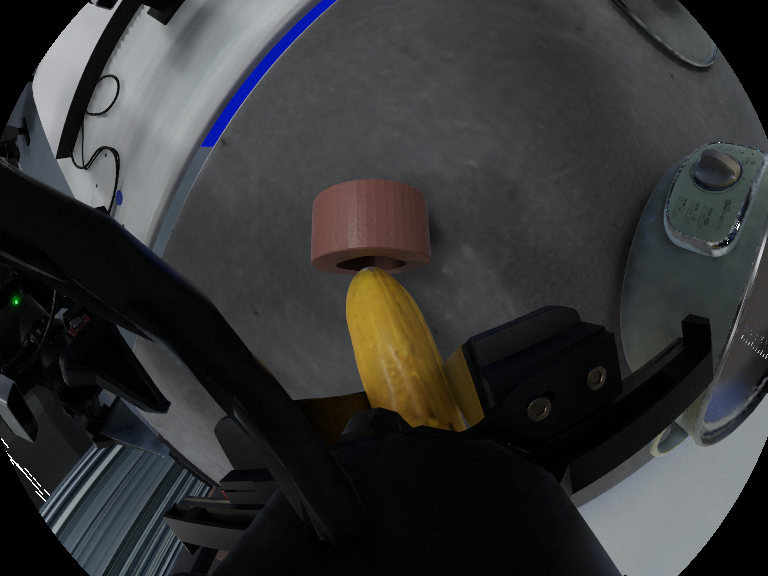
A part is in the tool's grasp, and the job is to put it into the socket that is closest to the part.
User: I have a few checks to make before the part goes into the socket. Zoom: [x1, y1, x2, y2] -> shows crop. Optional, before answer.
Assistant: [170, 190, 480, 500]
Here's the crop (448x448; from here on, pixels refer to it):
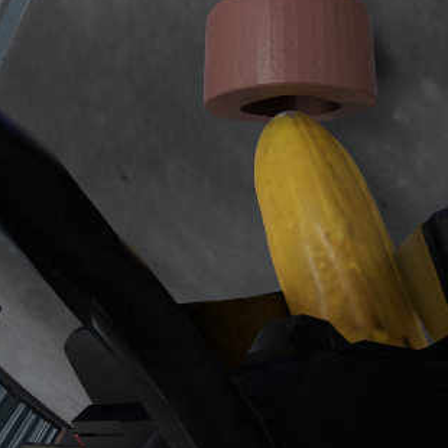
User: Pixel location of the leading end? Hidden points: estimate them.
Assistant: (280,114)
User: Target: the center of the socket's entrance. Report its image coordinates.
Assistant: (290,107)
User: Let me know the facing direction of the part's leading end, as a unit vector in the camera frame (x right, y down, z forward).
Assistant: [-0.36, -0.90, 0.25]
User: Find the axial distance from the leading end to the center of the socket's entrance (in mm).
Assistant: 3.1 mm
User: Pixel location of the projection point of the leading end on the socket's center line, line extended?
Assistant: (290,116)
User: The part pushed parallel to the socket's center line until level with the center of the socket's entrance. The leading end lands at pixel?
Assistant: (280,105)
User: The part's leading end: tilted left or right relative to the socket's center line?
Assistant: Left
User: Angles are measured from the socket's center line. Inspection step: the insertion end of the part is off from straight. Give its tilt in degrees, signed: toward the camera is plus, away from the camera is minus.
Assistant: -8.6°
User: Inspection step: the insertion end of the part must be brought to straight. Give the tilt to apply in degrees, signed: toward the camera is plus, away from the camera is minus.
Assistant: 8.6°
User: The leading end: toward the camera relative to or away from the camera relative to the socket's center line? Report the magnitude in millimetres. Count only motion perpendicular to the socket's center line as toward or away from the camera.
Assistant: Can't tell exactly from this view: somewhere between 8.0 mm toward and 2.0 mm away. I'd look again from closer, or from another side.
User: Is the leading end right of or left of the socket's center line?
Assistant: Left
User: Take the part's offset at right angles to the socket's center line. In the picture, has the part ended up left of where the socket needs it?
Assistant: Yes
